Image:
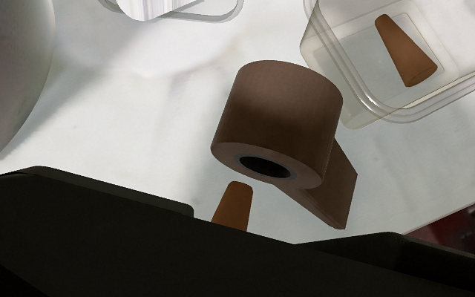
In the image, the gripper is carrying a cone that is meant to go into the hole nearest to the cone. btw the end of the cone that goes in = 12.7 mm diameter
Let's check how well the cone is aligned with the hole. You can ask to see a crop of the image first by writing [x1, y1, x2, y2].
[190, 100, 340, 250]
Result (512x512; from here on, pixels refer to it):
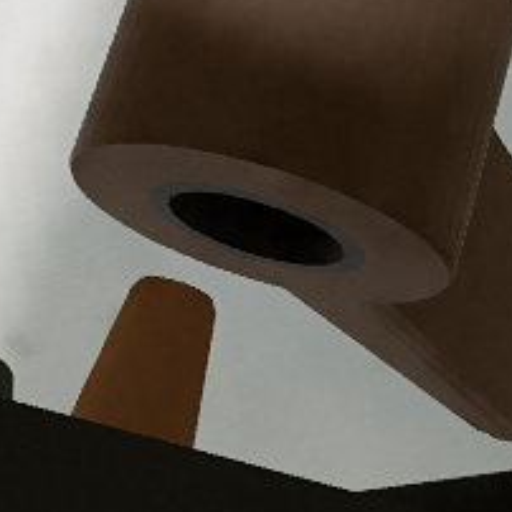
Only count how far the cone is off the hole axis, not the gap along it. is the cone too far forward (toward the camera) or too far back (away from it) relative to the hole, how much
too far forward, 5 mm
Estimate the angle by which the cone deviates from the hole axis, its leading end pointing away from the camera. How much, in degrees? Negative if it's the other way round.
2
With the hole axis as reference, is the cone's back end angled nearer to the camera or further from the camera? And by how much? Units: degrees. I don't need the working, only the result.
2° nearer
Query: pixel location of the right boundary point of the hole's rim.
(343, 258)
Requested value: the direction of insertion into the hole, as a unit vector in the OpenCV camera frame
[0.31, -0.90, 0.31]
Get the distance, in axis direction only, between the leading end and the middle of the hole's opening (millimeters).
9
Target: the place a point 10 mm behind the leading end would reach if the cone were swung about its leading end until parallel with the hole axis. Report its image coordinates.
(141, 396)
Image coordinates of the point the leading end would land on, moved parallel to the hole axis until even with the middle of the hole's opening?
(207, 197)
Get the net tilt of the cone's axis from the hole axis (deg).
2
